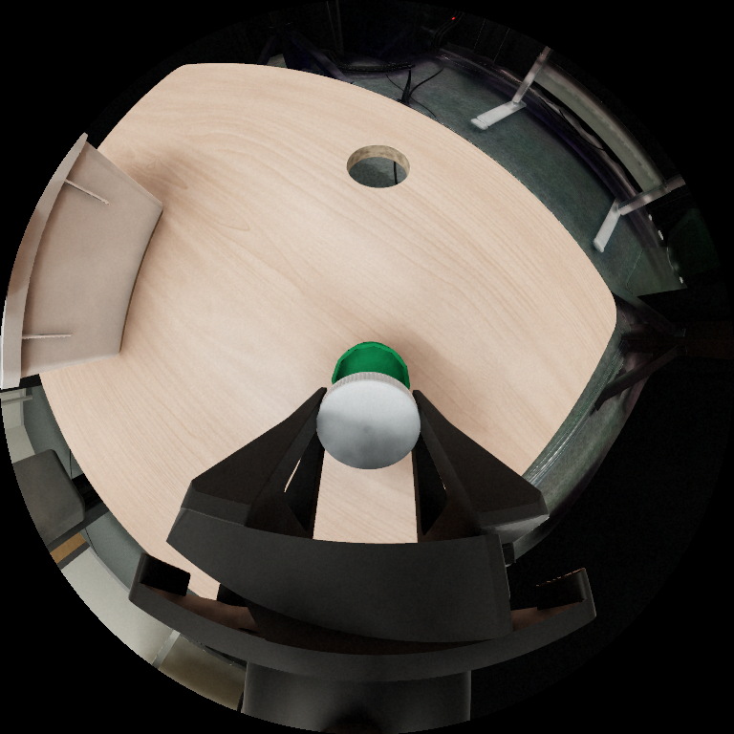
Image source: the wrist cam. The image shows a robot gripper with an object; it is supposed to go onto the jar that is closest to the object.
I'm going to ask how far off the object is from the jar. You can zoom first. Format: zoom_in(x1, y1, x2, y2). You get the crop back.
zoom_in(290, 310, 520, 540)
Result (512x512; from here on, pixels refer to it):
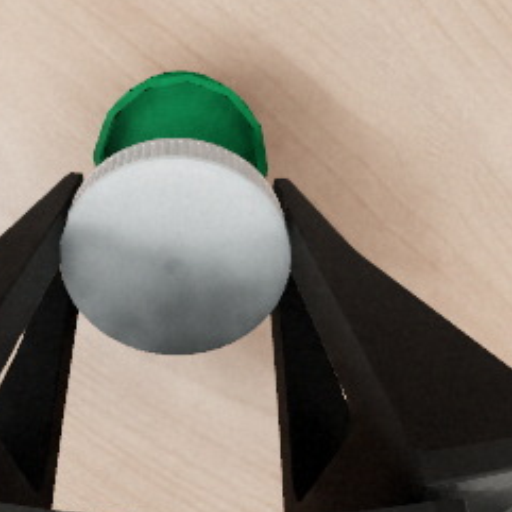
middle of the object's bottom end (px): (175, 242)
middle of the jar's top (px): (180, 163)
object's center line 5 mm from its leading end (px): (175, 255)
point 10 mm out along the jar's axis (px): (180, 171)
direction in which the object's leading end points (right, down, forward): [0.03, -0.30, 0.95]
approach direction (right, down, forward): [0.01, -0.08, 1.00]
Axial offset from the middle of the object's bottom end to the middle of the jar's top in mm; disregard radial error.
Can't tell exactly when looking along the axis: roughly 7 to 20 mm. A look from the side would help.
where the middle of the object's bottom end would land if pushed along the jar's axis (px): (175, 228)
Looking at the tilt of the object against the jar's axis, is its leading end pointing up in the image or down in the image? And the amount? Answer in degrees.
up, 13°
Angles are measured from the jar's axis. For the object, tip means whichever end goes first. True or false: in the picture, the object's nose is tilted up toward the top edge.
True
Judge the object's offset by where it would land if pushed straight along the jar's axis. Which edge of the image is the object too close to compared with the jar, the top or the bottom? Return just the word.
bottom
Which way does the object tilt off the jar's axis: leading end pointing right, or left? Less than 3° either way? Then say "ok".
ok
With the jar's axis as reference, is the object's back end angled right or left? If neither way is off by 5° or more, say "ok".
ok
